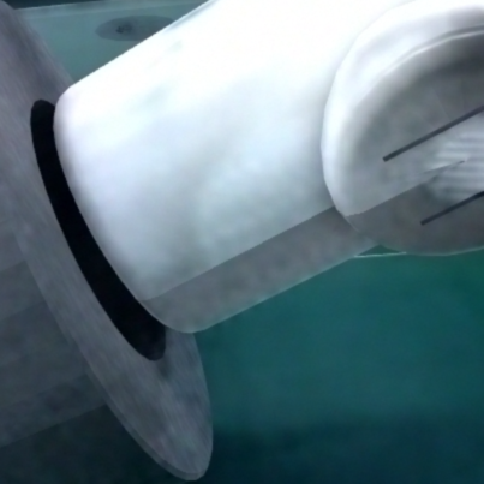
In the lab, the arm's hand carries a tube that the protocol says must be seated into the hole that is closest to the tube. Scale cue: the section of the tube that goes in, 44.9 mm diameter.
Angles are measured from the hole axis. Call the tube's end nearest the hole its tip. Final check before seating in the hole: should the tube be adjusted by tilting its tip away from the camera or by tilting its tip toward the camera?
It should be adjusted by tilting its tip 4° toward the camera.

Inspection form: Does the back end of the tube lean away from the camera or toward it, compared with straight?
The back end leans 4° toward the camera.

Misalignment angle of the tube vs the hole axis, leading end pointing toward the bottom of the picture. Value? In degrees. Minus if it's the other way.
4

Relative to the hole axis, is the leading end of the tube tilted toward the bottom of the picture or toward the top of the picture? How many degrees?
4° down

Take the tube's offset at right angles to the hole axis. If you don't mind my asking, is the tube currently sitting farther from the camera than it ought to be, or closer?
farther

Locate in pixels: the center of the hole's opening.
(101, 229)

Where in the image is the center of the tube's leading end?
(122, 216)

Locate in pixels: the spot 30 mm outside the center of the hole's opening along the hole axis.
(277, 146)

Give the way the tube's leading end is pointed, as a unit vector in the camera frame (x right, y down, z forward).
[-0.81, 0.44, 0.38]

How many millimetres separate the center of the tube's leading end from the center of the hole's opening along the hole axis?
2.6 mm

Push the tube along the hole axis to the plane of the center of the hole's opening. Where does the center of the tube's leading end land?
(108, 223)
